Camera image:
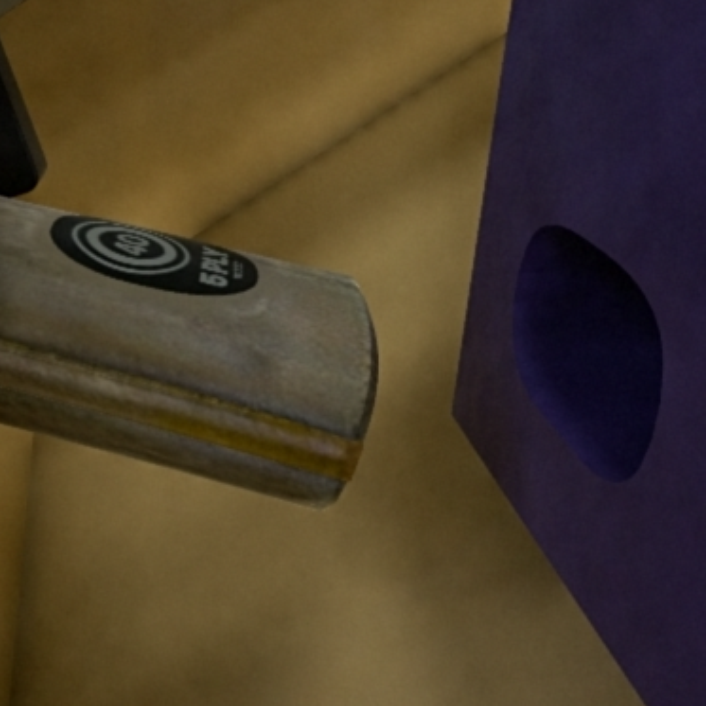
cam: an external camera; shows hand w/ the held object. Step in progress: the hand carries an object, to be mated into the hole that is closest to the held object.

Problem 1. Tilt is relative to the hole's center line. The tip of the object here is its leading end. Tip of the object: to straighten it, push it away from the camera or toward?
Away
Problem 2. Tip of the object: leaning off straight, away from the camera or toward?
Toward
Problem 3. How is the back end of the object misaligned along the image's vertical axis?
Tilted up
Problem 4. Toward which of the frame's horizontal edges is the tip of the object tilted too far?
Toward the bottom edge
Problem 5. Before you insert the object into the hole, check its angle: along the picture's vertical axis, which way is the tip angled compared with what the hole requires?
Down
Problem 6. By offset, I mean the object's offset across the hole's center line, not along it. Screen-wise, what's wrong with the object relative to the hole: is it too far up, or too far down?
It's too far down on the screen.
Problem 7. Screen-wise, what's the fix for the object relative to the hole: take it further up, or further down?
Take it further up on the screen.
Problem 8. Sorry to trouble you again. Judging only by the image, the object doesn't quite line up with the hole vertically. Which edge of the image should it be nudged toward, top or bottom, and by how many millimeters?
Top, 4.2 mm
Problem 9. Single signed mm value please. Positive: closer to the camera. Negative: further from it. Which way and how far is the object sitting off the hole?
-2.3
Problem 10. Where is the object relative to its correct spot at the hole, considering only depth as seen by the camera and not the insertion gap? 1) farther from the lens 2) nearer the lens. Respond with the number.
1
